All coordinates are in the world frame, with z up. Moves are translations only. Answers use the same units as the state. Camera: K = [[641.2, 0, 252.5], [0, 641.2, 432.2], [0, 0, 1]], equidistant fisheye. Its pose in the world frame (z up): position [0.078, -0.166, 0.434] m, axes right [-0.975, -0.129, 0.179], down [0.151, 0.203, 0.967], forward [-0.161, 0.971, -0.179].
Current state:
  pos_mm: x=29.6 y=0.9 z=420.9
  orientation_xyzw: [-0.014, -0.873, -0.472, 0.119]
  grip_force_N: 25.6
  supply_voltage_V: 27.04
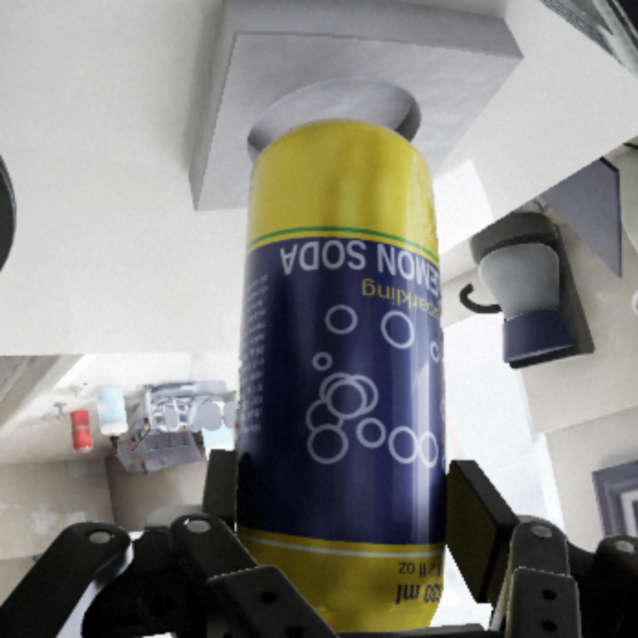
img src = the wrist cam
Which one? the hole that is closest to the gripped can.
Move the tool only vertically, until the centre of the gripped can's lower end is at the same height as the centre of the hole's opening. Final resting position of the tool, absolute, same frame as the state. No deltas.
x=29.6 y=0.9 z=402.1
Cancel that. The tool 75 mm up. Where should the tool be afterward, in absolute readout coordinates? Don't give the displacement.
x=29.6 y=0.9 z=495.9
